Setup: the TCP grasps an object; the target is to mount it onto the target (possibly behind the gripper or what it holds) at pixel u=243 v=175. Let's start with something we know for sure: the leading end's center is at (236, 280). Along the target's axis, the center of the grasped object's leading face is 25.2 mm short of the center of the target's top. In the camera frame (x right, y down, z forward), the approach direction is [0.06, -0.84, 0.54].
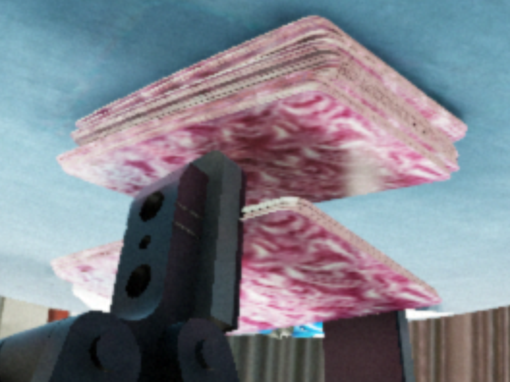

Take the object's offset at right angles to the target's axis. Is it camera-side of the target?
No.

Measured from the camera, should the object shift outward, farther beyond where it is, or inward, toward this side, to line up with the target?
Inward

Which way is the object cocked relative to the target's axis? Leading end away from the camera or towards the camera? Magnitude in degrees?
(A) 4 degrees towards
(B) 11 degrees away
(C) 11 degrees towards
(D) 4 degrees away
B
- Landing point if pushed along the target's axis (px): (244, 186)
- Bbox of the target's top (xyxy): [52, 80, 457, 223]
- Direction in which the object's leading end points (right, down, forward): [0.13, -0.72, 0.69]
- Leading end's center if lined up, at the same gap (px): (235, 274)

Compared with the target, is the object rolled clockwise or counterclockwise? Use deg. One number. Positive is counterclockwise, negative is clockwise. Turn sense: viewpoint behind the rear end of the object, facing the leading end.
1
